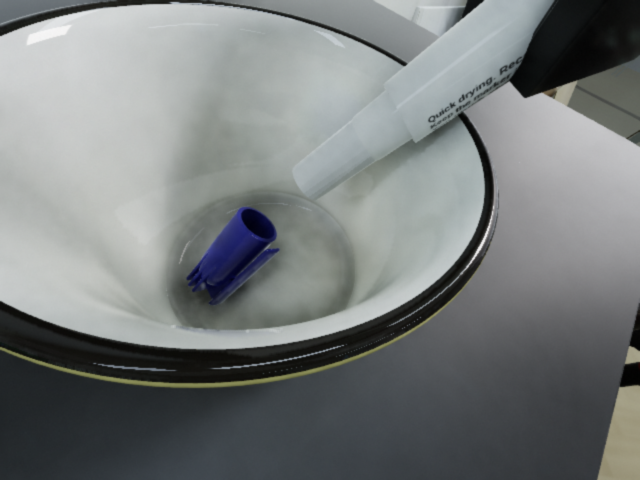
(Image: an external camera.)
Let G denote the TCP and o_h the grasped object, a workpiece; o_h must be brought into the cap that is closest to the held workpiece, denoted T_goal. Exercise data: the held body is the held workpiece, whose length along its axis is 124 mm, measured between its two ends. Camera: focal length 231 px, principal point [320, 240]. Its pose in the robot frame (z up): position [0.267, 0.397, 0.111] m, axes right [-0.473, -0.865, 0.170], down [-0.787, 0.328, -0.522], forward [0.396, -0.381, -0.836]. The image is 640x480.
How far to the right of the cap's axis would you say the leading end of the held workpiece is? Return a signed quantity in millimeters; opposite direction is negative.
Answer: +2.5

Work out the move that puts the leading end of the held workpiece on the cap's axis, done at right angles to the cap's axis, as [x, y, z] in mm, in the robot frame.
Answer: [3.2, 0.1, 0.1]

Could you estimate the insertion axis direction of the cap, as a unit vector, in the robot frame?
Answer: [0.00, 0.64, -0.77]

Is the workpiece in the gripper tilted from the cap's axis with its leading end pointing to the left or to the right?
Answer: left

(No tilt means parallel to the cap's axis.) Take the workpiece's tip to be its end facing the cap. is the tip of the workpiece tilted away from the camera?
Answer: yes

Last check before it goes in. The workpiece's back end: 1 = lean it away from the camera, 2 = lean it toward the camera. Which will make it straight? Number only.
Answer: 1

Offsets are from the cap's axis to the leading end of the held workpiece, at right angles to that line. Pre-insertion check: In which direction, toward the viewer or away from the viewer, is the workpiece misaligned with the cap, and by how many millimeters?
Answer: Toward the viewer, 1.9 mm

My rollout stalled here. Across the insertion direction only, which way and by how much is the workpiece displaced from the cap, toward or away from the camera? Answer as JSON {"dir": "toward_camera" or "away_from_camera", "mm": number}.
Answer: {"dir": "toward_camera", "mm": 1.9}
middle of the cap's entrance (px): [258, 223]
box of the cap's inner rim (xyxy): [241, 208, 274, 238]
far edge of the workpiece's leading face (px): [311, 177]
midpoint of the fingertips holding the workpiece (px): [540, 36]
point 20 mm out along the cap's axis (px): [295, 182]
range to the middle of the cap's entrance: 8.2 cm
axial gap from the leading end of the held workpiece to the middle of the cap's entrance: 22.7 mm
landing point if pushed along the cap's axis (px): [262, 230]
